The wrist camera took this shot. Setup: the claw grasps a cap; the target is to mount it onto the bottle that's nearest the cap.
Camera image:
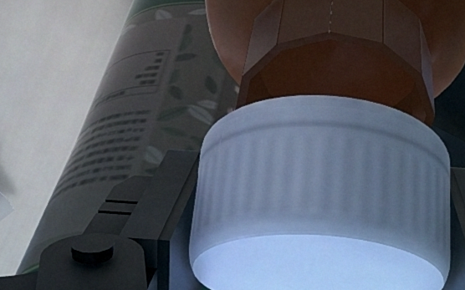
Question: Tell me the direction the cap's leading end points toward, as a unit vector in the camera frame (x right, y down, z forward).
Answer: [0.05, -0.88, 0.48]
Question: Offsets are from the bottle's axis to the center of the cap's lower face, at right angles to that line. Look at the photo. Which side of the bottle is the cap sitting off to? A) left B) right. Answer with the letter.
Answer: A
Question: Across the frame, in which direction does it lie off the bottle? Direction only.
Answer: left
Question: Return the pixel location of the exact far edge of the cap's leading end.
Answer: [321, 199]
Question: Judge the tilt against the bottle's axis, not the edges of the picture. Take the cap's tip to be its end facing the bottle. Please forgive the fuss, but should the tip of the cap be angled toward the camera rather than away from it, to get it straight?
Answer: No
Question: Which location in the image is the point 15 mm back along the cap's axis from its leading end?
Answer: [320, 242]
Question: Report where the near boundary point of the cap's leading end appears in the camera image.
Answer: [331, 92]
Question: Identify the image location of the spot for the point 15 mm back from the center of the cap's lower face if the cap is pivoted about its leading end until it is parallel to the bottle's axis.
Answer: [320, 218]
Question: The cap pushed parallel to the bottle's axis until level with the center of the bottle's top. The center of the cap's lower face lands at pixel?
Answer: [328, 115]
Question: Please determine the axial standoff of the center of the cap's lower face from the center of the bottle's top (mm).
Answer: 9.4
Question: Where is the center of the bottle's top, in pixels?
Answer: [333, 116]
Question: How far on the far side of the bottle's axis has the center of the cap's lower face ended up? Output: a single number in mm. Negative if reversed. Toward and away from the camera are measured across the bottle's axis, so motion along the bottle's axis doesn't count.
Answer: -0.2
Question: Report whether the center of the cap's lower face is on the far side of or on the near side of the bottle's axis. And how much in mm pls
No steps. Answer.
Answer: 0.2 mm to the near side
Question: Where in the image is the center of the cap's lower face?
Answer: [325, 151]
